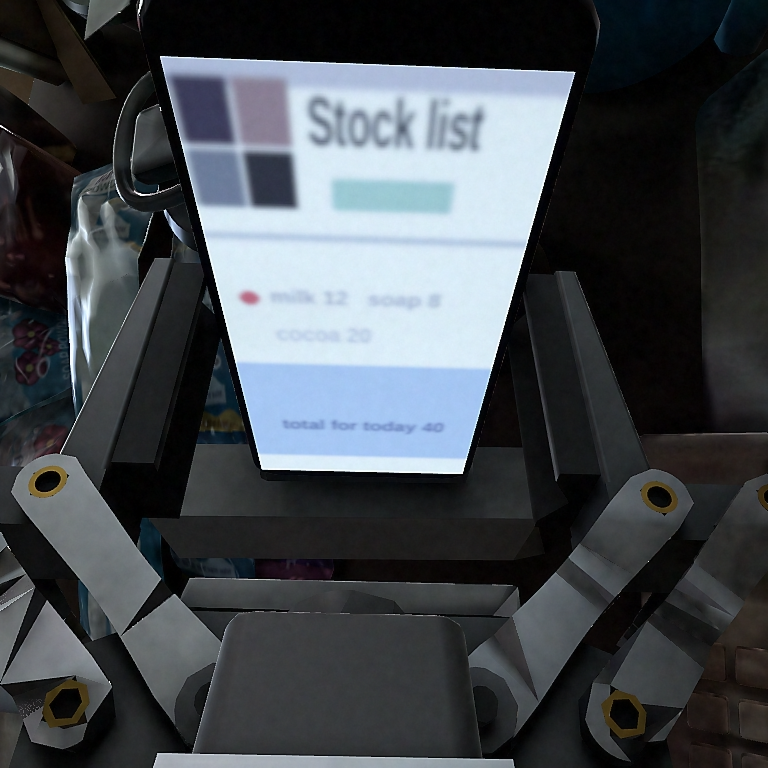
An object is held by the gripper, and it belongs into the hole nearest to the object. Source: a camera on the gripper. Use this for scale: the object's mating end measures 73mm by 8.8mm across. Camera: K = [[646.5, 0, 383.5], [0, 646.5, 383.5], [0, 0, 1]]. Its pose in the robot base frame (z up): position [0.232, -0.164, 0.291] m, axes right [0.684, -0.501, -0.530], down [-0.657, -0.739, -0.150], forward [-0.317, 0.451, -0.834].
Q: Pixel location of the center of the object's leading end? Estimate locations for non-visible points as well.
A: (362, 468)

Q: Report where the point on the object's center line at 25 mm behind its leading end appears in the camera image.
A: (363, 430)

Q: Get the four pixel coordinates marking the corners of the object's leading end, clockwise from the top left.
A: (268, 455), (456, 460), (458, 480), (266, 476)

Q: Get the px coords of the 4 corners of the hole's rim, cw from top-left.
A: (262, 453), (472, 455), (474, 483), (259, 481)

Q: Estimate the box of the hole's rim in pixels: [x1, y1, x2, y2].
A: [259, 453, 474, 483]

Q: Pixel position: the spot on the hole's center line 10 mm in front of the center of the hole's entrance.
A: (367, 455)

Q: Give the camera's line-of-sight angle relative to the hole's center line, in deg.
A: 25

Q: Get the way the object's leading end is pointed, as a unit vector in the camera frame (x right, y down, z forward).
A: [-0.03, 0.59, 0.81]

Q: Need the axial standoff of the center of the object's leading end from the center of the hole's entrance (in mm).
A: 3.3

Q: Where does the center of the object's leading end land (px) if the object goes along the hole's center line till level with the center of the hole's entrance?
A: (362, 472)

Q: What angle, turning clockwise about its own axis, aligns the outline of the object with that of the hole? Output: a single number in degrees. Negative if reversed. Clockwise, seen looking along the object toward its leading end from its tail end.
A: -1

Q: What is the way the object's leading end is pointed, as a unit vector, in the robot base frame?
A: [-0.67, -0.05, -0.74]

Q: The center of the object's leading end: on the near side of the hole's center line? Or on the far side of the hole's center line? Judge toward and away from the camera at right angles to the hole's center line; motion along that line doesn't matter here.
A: Near side

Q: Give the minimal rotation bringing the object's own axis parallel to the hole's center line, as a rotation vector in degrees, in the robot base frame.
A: [2, -2, -2]

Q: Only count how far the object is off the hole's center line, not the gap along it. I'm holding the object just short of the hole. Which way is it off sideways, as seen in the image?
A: Left.

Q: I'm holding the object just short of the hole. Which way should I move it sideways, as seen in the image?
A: Right.

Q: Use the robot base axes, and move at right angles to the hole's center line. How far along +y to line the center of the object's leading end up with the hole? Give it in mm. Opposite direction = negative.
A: 0.6

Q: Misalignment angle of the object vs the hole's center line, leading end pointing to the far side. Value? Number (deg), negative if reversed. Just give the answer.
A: -4

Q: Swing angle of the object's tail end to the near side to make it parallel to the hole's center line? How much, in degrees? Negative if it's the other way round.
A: 4

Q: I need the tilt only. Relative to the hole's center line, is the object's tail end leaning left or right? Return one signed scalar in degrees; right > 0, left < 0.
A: 0
